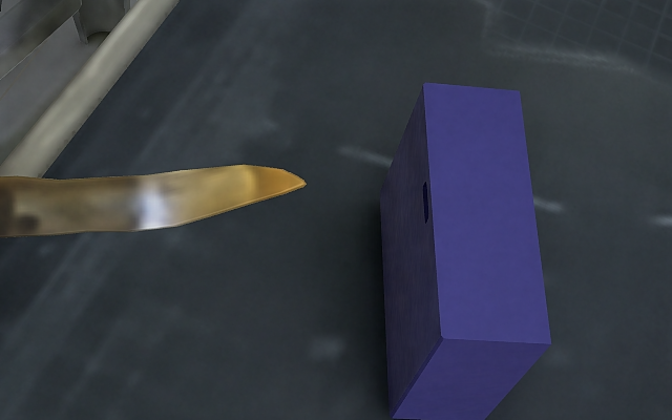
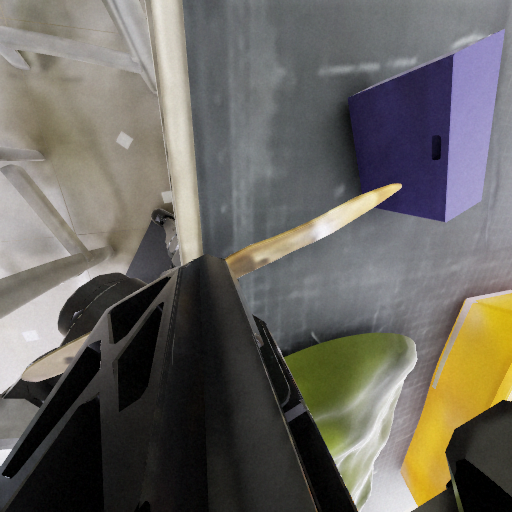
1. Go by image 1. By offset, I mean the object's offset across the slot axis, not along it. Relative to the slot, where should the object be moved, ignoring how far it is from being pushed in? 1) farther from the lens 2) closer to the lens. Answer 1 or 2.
1

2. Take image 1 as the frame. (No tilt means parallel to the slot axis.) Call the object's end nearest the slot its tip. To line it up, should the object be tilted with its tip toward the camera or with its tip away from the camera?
Tilt it 7° with its tip away from the camera.

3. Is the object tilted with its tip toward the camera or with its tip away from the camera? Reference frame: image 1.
It's tilted 7° with its tip toward the camera.

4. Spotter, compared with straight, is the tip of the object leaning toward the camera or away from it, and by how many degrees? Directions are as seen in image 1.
Toward the camera, 7°

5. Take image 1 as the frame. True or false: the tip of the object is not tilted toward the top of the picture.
False

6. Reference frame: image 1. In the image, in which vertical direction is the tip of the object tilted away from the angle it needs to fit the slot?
Up

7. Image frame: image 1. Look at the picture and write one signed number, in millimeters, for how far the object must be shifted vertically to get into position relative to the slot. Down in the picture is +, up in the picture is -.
+2.4 mm

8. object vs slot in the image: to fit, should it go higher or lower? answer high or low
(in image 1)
low
